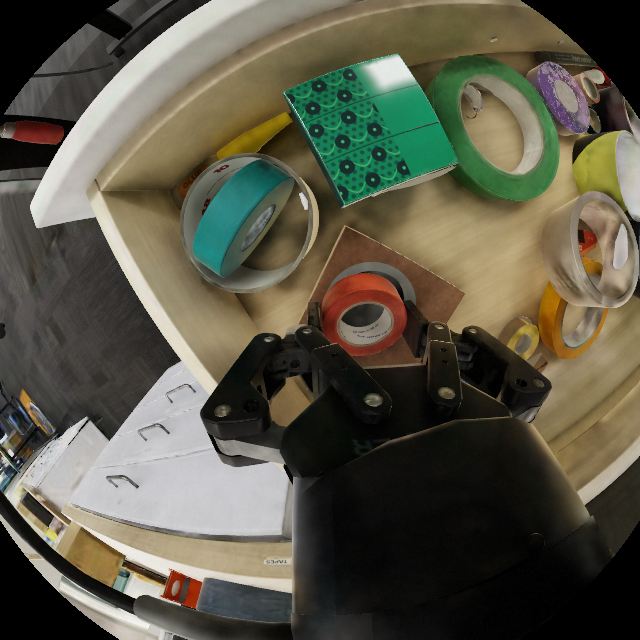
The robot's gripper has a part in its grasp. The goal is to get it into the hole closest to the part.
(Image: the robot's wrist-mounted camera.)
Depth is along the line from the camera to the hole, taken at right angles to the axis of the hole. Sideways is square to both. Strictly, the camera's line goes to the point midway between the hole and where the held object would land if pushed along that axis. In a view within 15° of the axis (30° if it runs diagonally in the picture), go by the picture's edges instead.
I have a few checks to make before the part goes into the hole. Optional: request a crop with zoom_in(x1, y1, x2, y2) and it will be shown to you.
zoom_in(260, 210, 440, 390)
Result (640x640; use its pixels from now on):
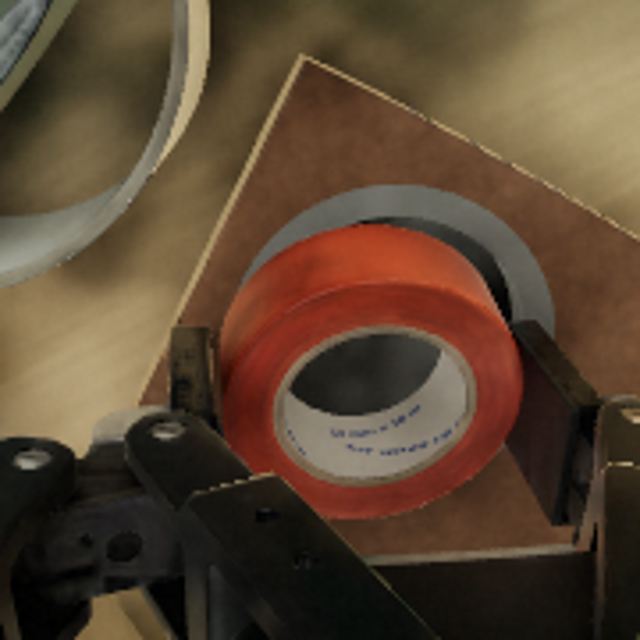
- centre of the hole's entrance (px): (394, 350)
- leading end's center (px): (359, 348)
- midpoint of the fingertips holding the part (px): (359, 363)
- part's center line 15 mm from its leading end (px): (372, 397)
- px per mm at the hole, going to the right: 5.0
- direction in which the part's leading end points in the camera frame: [-0.02, -0.61, 0.79]
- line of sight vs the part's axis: 37°
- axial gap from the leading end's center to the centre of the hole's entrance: 8.0 mm
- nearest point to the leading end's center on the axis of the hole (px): (399, 366)
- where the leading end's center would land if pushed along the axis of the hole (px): (355, 333)
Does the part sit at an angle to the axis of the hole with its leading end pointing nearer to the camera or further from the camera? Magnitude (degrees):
nearer, 14°
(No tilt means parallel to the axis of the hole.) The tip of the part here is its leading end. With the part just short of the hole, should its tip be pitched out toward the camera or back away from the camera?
Back away from the camera
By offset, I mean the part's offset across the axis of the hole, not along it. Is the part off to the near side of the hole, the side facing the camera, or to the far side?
near
